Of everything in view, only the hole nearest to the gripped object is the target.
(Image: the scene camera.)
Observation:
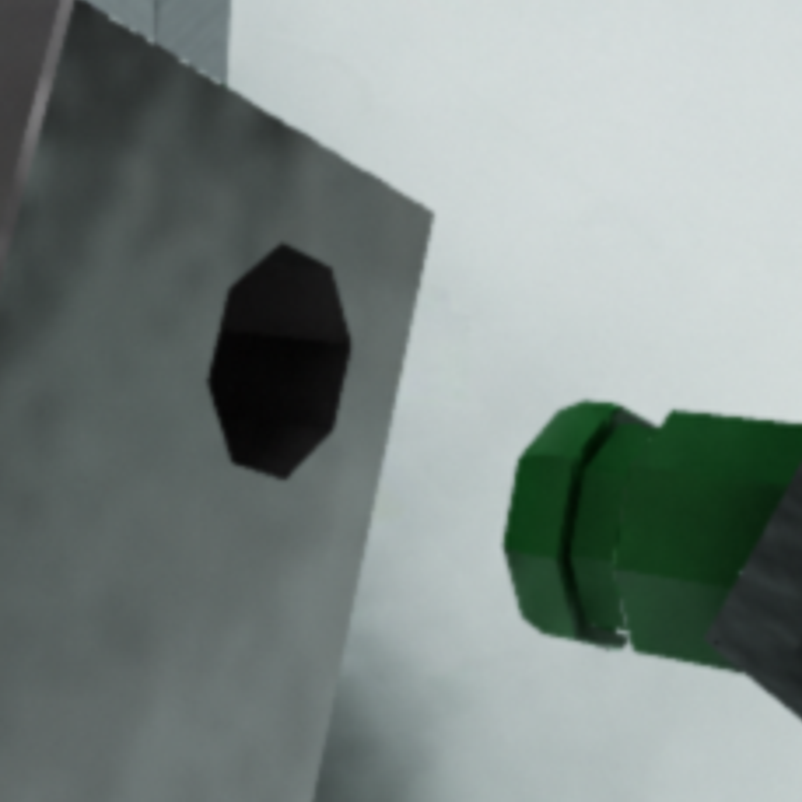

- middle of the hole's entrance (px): (283, 362)
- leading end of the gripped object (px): (556, 519)
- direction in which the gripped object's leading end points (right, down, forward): [-0.81, -0.03, 0.58]
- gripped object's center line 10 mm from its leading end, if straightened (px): (680, 539)
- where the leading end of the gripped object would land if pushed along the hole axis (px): (286, 475)
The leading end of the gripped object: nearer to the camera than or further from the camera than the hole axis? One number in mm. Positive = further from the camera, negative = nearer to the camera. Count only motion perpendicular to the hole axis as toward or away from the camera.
3
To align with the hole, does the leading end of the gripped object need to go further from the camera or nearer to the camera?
nearer
